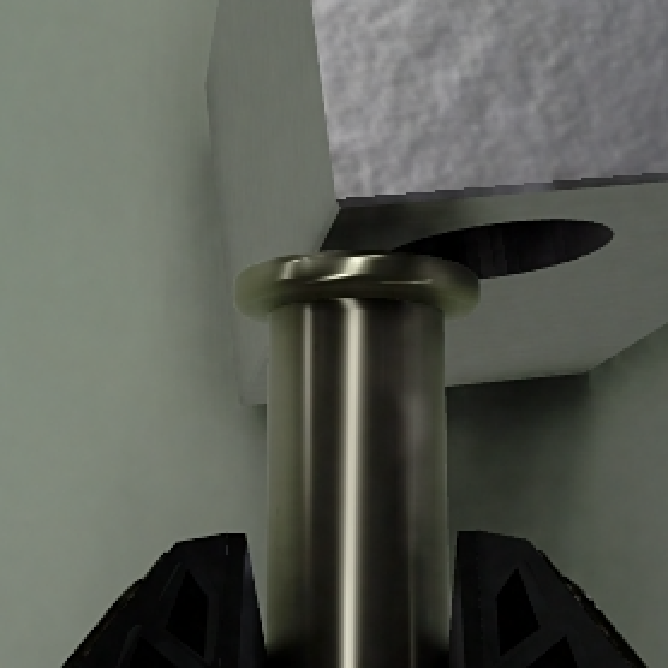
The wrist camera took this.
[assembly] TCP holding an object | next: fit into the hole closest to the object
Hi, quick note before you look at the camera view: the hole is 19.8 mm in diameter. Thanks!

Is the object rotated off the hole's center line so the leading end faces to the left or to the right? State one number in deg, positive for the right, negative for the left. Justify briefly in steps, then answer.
Leading end at (355, 276)
20 mm back along its center line: (356, 541)
If it were straight, that would be at (388, 539)
The difference has a component of 31.8 px to the left
At about 13.54 px/mm, that's 31.8 / 13.54 = 2.3 mm
Its rear end leans asin(2.3 / 20) = 7° that way, so its leading end points to the right
Answer: 7
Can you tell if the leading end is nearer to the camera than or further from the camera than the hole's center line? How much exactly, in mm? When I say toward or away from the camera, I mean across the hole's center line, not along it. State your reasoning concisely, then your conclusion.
Leading end at (355, 276), hole at (491, 253)
Gap along the axis ≈ 2.3 mm
Pushed straight in, it lands at (352, 248)
Its miss has a component of 23.7 px nearer to the camera
Scale that way ≈ 2.83 px/mm
Offset = 23.7 / 2.83 = 8.4 mm
Answer: Nearer, 8.4 mm
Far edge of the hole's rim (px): (490, 278)
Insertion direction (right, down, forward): [-0.11, -0.96, 0.25]
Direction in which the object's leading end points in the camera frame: [0.01, -0.97, 0.25]
